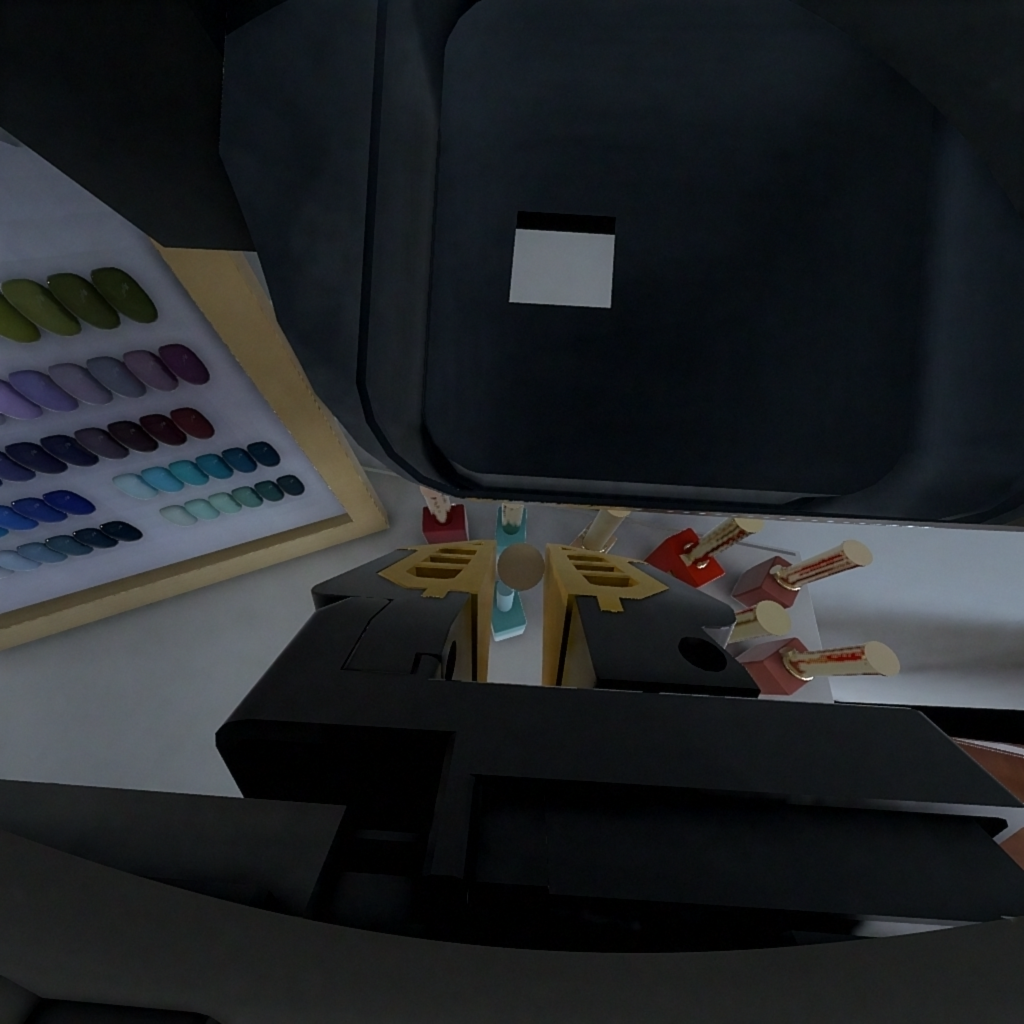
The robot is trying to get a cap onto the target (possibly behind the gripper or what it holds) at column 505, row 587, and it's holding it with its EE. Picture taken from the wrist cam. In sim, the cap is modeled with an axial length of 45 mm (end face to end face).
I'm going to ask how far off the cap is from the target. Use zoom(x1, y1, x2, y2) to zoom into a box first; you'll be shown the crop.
zoom(460, 530, 560, 630)
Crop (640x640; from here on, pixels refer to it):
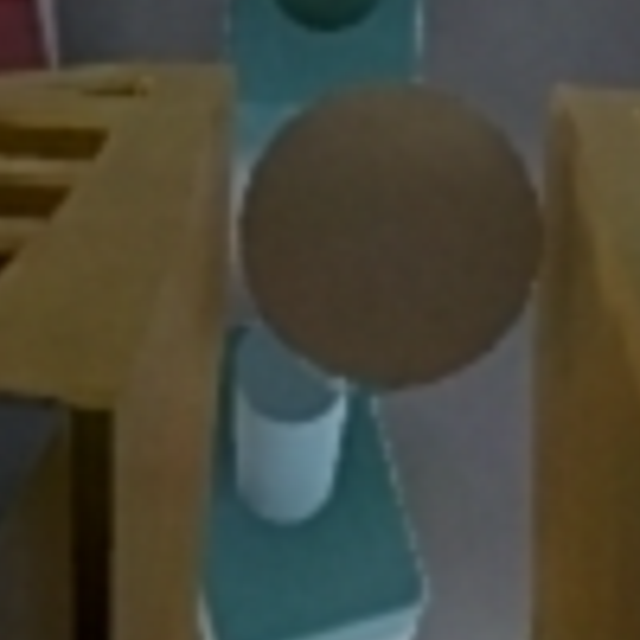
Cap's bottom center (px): (368, 303)
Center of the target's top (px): (292, 367)
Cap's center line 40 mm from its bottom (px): (387, 241)
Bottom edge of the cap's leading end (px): (369, 397)
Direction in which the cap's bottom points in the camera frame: [-0.01, 0.27, 0.96]
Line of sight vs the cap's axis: 5 degrees
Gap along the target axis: 2.72 cm
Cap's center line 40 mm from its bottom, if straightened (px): (409, 74)
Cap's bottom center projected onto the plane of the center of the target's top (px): (350, 404)

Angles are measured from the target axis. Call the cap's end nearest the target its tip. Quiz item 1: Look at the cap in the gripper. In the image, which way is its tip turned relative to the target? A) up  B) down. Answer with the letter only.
A

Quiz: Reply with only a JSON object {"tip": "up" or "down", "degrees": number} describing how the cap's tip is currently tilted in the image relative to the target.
{"tip": "up", "degrees": 13}

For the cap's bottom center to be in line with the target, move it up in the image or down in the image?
Up

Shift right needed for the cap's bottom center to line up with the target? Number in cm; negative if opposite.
-0.47

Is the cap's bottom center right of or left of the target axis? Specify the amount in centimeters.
Right, 0.47 cm

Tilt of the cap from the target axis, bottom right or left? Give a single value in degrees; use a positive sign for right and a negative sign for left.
2

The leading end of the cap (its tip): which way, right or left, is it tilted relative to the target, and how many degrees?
Right, 2°
